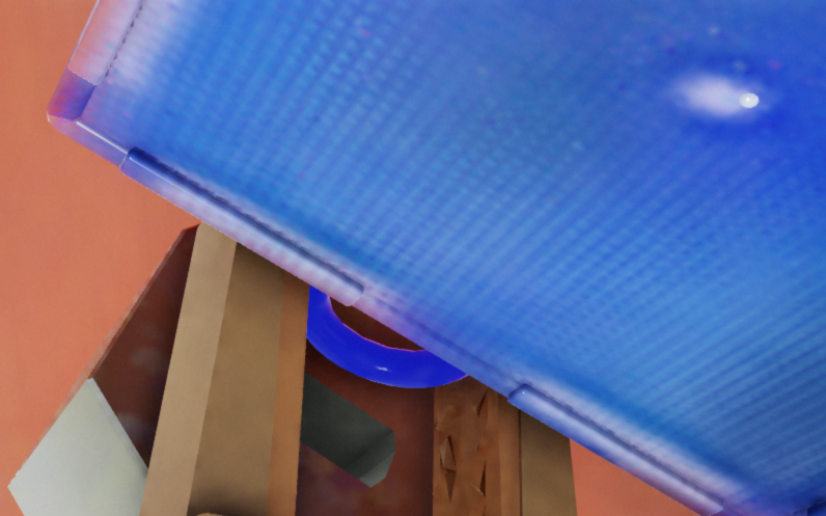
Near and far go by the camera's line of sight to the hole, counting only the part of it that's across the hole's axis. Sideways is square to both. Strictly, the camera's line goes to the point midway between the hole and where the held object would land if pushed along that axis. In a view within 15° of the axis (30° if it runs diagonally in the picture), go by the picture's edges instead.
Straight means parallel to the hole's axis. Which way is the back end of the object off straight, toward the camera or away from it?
Toward the camera, by 3.1°.
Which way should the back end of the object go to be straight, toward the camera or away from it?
Away from the camera, by 3.1°.
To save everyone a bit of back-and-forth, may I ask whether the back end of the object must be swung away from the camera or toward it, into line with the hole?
Away
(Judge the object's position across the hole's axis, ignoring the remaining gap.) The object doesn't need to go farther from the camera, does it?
No, it doesn't.
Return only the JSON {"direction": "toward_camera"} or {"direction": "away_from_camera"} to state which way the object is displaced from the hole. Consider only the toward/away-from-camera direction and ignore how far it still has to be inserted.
{"direction": "away_from_camera"}
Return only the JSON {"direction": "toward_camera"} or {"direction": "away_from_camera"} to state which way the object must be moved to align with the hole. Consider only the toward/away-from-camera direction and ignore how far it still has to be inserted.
{"direction": "toward_camera"}
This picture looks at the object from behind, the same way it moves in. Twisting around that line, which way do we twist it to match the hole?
Clockwise.
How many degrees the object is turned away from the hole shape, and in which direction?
4.6° counterclockwise
